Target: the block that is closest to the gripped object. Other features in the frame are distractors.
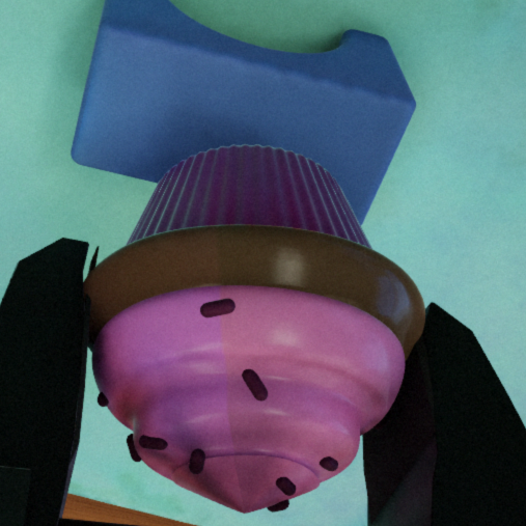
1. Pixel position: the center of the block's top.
x=241, y=137
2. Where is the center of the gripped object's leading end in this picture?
x=247, y=197
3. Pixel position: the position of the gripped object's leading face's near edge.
x=242, y=138
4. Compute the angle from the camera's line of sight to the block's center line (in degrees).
31.1 deg
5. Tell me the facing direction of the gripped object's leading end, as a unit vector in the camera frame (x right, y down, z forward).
[0.05, -0.79, 0.61]
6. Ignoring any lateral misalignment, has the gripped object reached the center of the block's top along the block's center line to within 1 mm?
No
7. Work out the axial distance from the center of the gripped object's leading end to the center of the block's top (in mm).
18.7 mm
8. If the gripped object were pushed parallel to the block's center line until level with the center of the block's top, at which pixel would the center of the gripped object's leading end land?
x=244, y=138
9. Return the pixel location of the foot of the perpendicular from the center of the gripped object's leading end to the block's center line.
x=245, y=195
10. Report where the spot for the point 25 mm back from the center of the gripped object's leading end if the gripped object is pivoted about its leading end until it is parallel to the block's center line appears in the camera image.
x=254, y=297
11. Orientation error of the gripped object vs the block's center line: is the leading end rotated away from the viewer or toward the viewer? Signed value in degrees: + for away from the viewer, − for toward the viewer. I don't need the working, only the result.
-20.1
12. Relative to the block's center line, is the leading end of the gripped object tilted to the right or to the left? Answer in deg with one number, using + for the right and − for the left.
3.3
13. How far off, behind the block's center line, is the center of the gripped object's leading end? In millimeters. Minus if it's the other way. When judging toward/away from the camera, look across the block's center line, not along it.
0.3
